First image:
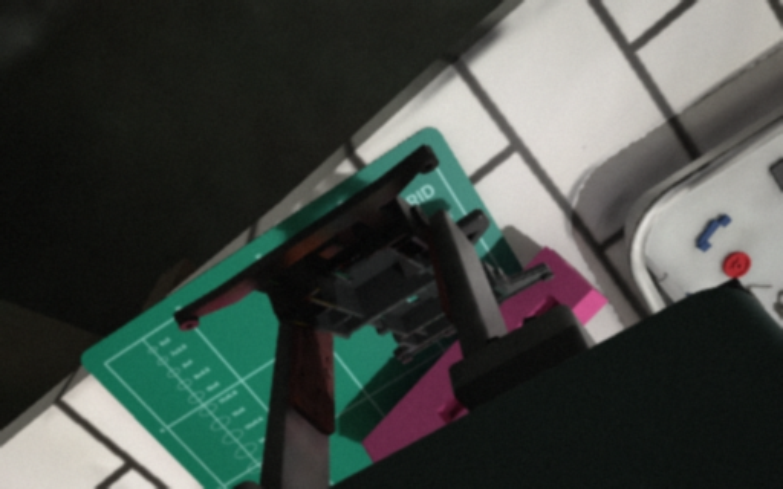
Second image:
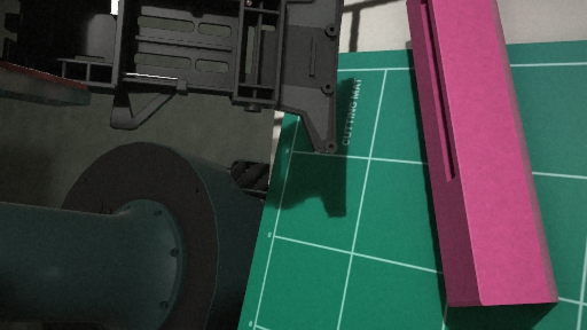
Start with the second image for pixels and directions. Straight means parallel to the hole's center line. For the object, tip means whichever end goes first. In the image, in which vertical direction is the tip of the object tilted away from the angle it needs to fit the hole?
Down

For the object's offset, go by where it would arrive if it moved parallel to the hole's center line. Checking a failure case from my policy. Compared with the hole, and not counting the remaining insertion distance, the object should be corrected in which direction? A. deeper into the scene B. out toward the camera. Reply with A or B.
B

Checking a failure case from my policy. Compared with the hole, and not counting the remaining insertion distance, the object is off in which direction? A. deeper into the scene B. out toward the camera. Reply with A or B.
A

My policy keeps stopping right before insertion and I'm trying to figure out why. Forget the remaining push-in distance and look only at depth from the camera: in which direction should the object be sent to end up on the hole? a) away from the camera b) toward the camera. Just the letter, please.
b

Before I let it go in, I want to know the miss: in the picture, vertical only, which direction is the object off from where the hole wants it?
Up

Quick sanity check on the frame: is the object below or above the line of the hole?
Above

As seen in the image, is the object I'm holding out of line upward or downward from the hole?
upward

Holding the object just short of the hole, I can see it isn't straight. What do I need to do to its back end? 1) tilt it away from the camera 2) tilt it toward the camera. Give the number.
1
